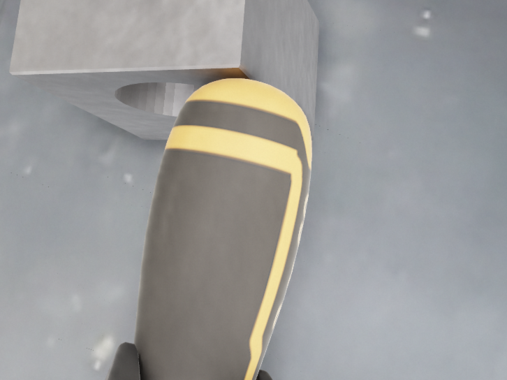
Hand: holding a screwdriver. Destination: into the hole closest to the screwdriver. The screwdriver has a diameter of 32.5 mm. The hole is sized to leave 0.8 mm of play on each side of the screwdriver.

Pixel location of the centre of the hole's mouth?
(181, 101)
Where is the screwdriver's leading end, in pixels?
(254, 84)
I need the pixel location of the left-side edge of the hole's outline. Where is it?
(114, 96)
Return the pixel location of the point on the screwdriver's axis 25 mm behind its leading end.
(229, 194)
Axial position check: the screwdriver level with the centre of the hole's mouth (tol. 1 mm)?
yes
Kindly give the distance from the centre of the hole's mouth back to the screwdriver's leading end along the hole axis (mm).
0.7 mm
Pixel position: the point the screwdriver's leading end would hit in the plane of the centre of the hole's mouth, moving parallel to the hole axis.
(254, 81)
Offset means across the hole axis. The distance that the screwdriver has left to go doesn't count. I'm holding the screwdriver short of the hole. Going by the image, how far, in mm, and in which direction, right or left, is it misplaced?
17.0 mm, right
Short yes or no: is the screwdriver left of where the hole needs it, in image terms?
No
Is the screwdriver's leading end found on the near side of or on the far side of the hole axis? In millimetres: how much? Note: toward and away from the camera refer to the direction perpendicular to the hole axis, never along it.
near side, 23.9 mm
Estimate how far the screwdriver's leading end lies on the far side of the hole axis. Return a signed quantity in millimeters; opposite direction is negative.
-23.9
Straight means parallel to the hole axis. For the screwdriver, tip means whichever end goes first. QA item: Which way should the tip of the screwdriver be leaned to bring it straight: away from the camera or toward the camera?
The tip should be leaned 2° away from the camera.
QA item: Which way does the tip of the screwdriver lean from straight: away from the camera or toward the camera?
The tip leans 2° toward the camera.
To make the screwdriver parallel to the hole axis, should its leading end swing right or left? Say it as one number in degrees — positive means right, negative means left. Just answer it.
-9
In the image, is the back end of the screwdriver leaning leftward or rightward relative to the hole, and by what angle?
Leftward, 9°
